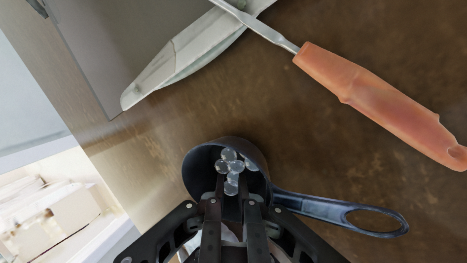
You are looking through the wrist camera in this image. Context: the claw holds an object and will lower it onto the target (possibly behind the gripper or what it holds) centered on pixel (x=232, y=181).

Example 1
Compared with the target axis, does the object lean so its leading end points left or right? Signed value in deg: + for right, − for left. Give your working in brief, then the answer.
Leading end at (231, 185)
10 mm back along its center line: (231, 191)
If it were straight, that would be at (227, 191)
The difference has a component of 3.0 px right
At about 0.99 px/mm, that's 3.0 / 0.99 = 3.0 mm
Its back end leans asin(3.0 / 10) = 17° that way, so its leading end points left
Answer: -17
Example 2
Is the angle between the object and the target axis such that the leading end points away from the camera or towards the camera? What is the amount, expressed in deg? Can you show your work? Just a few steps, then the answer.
Leading end at (231, 185)
10 mm back along its center line: (231, 191)
If it were straight, that would be at (227, 191)
The difference has a component of 1.2 px towards the camera
At about 0.67 px/mm, that's 1.2 / 0.67 = 1.8 mm
Its back end leans asin(1.8 / 10) = 10° that way, so its leading end points away from the camera
Answer: 10° away
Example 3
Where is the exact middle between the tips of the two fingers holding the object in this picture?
(231, 181)
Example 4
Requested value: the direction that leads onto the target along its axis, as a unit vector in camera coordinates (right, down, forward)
[0.42, -0.36, 0.83]
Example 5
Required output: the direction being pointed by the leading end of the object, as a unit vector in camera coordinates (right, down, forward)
[0.08, -0.33, 0.94]
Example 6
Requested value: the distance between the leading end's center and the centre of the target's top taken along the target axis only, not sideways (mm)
6.8
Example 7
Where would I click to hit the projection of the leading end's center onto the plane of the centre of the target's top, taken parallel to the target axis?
(233, 181)
